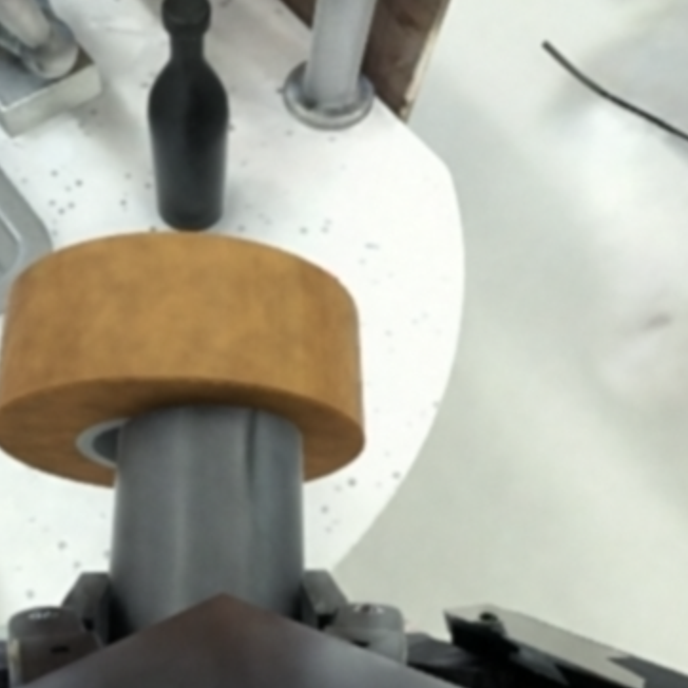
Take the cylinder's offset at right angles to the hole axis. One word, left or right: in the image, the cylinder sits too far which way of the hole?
right
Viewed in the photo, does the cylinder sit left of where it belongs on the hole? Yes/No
No
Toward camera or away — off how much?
16.5 mm toward the camera.
